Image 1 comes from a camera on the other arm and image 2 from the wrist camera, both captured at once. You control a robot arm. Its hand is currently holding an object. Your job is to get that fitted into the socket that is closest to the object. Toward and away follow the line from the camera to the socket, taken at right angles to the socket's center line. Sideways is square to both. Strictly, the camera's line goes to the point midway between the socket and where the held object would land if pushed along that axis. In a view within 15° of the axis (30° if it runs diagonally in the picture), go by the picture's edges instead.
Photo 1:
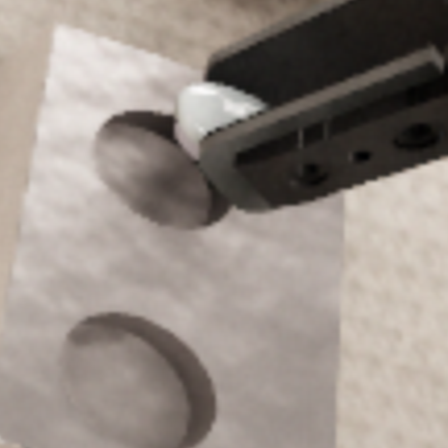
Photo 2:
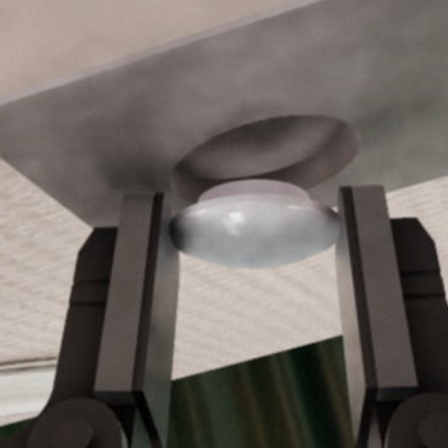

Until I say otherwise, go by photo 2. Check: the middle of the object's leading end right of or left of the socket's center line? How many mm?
left, 3.6 mm

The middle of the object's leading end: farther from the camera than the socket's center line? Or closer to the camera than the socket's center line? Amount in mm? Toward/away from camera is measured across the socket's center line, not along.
closer, 3.9 mm

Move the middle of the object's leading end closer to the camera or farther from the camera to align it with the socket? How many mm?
farther, 3.9 mm

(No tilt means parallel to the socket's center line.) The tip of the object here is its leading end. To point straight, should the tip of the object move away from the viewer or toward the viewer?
toward

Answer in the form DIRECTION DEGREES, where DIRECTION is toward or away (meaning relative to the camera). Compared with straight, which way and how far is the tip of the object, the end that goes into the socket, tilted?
away 1.6
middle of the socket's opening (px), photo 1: (163, 168)
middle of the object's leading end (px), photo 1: (213, 146)
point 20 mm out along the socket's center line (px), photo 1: (246, 120)
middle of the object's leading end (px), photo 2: (253, 202)
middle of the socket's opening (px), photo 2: (265, 166)
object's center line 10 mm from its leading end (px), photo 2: (255, 257)
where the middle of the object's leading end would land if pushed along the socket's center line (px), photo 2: (243, 162)
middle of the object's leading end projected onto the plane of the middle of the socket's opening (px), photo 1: (181, 164)

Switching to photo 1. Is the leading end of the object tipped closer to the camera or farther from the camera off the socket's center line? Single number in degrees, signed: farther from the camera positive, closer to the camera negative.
-10.0

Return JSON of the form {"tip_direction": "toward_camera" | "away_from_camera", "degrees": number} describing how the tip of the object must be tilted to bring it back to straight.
{"tip_direction": "away_from_camera", "degrees": 10.0}
